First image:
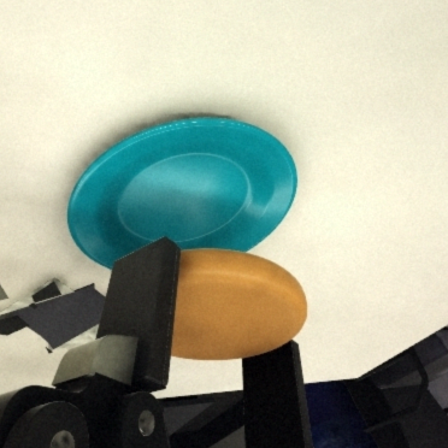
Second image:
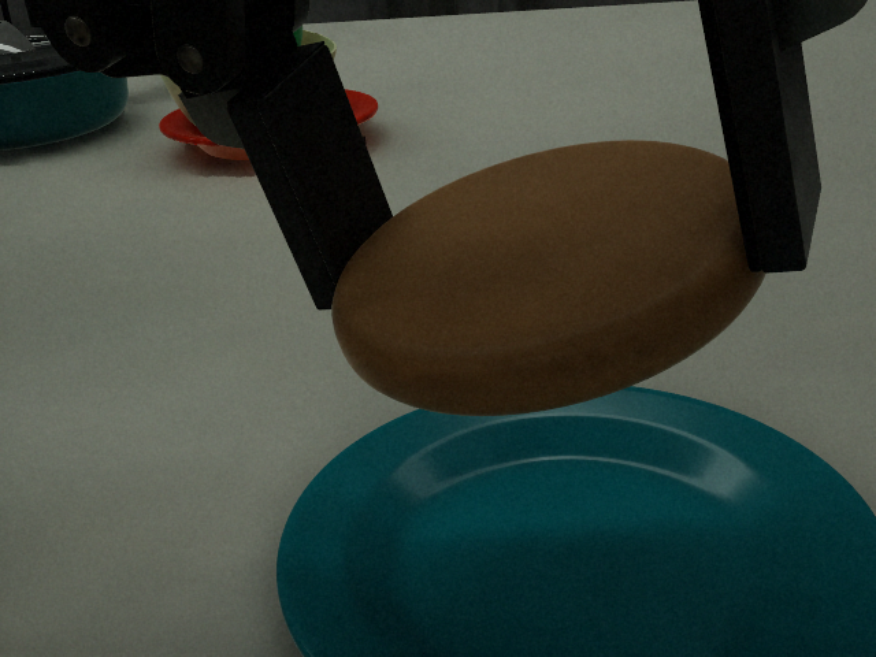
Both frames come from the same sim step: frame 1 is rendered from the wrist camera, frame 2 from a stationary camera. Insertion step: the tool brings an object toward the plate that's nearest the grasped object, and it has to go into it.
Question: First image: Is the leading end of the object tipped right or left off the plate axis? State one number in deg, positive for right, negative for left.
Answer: 14
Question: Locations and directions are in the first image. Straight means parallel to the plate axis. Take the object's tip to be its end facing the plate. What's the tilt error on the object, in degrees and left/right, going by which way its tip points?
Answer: 14° right
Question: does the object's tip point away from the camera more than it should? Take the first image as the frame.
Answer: yes
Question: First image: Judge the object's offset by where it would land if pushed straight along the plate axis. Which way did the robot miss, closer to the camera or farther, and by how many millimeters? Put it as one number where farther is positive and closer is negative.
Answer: -4.2 mm
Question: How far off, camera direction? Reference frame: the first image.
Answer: 4.2 mm too close to the camera.
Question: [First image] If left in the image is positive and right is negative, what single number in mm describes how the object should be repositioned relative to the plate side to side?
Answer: -0.6 mm
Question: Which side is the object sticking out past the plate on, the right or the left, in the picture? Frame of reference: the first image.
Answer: left
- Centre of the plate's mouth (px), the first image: x=188, y=213
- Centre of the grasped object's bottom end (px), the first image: x=209, y=298
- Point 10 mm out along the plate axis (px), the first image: x=193, y=231
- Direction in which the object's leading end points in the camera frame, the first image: [0.02, -0.70, 0.72]
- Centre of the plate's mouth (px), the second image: x=571, y=524
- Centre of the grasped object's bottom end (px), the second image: x=550, y=289
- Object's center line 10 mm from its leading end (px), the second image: x=534, y=232
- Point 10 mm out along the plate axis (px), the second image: x=571, y=475
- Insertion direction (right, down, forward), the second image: [0.06, 0.90, 0.44]
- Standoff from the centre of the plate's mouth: 42.5 mm
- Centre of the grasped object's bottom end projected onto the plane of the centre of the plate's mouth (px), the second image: x=552, y=514
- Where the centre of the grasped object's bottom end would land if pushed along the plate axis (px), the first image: x=185, y=208
